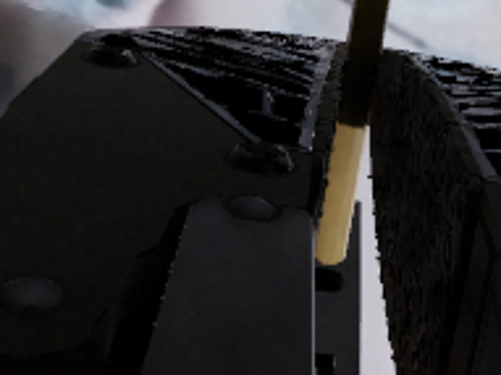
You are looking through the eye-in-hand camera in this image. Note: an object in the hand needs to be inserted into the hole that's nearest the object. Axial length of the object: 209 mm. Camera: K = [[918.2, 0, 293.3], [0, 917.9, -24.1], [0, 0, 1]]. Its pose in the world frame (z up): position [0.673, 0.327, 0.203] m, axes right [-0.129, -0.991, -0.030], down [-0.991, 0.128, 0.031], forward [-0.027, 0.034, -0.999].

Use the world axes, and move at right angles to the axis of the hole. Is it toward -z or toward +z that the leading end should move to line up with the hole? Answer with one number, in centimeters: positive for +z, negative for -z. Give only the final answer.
-0.32
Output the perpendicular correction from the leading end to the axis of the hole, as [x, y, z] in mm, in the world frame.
[0.8, -0.4, -3.2]
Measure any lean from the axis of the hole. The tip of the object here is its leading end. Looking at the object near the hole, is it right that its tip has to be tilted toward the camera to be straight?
No
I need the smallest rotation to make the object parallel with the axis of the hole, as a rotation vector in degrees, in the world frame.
[-2, -5, 1]
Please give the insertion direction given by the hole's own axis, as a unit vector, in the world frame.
[-0.93, 0.25, -0.27]
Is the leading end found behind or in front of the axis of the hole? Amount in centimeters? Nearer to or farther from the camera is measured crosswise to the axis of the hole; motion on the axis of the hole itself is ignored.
0.33 cm in front
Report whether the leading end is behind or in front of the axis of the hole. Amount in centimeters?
0.33 cm in front
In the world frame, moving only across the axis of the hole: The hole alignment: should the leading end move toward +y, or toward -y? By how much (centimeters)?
0.04 cm -y
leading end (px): [327, 258]
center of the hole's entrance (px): [324, 279]
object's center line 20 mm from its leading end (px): [347, 140]
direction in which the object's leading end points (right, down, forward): [-0.15, 0.97, 0.21]
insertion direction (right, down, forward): [-0.12, 0.94, 0.31]
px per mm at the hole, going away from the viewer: 3.8
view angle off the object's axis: 61.1°
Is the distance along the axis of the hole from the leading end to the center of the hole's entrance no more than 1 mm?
no
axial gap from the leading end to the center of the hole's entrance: 0.64 cm
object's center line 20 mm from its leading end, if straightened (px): [344, 145]
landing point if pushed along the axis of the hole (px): [322, 292]
